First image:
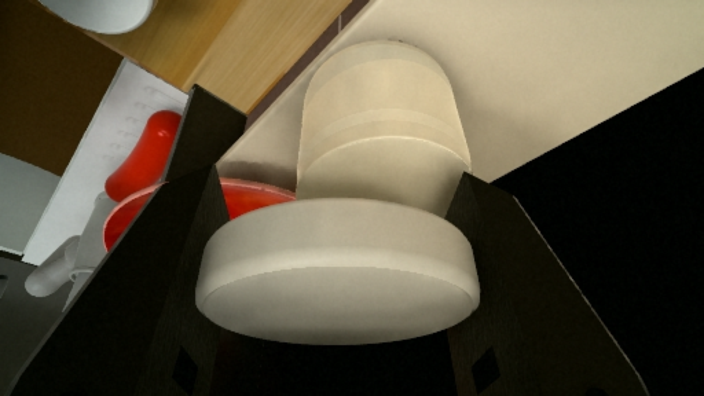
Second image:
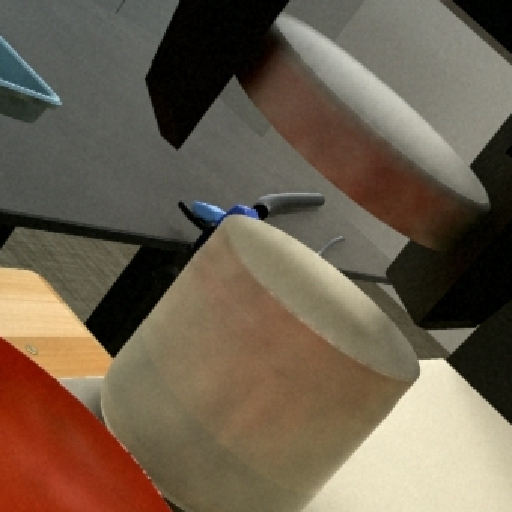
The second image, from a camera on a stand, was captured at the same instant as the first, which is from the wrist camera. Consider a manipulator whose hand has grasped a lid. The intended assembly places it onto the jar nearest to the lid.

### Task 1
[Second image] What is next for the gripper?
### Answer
Tilt the lid's back end 2° to the left and 5° away from the viewer, pivoting on its leading end. Move the lid 11 mm to the right and 3 mm toward the viewer. Then push it straight on.
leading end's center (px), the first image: (339, 266)
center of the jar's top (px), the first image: (385, 204)
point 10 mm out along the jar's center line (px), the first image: (388, 242)
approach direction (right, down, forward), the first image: [-0.01, -0.78, 0.62]
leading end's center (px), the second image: (346, 150)
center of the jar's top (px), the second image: (325, 293)
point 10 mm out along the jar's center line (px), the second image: (365, 245)
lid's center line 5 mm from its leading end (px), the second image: (368, 125)
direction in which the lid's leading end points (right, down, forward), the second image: [-0.63, 0.69, 0.36]
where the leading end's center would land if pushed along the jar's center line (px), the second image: (272, 244)
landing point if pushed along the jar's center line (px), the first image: (340, 184)
